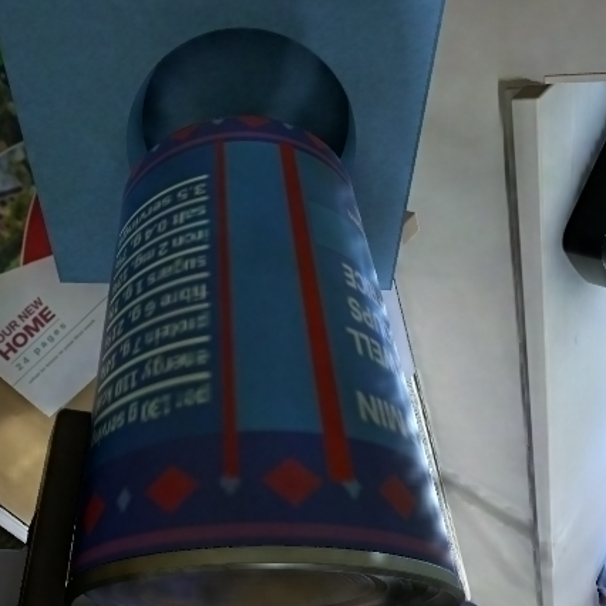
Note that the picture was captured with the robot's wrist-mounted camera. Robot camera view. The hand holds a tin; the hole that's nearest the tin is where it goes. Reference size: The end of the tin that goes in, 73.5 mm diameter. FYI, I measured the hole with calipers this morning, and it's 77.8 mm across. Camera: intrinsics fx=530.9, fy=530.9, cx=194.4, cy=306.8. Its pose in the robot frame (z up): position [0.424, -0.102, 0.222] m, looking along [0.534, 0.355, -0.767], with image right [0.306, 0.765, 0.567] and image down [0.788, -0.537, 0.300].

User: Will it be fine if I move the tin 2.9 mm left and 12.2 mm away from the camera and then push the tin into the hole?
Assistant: No. That move goes the wrong way. Tilt the tin's back end 9 degrees left and 14 degrees toward the camera, pivoting on its leading end. Move the tin 2.9 mm left and 12.2 mm toward the camera. Then push it straight in.

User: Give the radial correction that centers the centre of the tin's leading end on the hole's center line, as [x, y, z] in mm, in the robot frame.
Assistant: [-12.3, 1.8, 1.8]

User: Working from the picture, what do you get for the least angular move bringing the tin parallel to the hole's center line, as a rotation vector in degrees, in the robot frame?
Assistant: [2, -12, -12]
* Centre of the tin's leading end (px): (235, 216)
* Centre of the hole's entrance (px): (237, 154)
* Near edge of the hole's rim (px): (259, 29)
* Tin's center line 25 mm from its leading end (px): (239, 273)
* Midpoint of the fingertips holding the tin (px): (240, 418)
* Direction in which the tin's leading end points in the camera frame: [0.01, -0.78, 0.62]
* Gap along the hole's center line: 21.2 mm
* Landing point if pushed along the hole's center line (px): (240, 189)
